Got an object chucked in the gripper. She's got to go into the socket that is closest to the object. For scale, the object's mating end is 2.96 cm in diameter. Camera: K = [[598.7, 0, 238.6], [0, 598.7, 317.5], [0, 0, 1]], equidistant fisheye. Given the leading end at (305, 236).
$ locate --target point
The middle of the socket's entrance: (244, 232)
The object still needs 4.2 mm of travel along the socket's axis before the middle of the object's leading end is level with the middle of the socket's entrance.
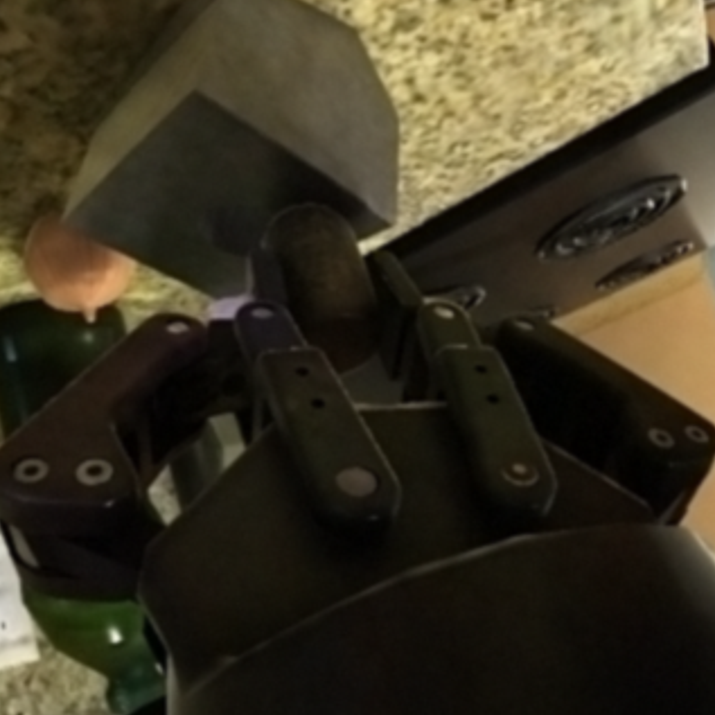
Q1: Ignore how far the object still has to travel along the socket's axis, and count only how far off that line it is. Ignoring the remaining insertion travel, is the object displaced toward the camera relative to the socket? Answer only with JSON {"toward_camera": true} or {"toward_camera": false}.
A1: {"toward_camera": true}

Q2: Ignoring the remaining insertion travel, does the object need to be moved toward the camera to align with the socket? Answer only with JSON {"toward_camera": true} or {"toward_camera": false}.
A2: {"toward_camera": false}

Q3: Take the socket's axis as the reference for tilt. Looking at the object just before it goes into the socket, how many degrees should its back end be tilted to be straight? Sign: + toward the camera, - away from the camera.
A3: -20°

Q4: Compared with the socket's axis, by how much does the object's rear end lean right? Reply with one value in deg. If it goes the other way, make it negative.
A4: +12

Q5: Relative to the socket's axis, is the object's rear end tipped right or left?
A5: right

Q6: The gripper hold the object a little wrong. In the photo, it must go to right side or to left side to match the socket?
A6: Left side

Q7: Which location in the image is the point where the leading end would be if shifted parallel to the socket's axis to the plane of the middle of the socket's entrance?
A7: (307, 225)

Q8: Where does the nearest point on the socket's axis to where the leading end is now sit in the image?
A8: (242, 242)

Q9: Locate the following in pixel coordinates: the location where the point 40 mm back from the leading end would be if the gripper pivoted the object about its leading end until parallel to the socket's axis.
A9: (290, 351)
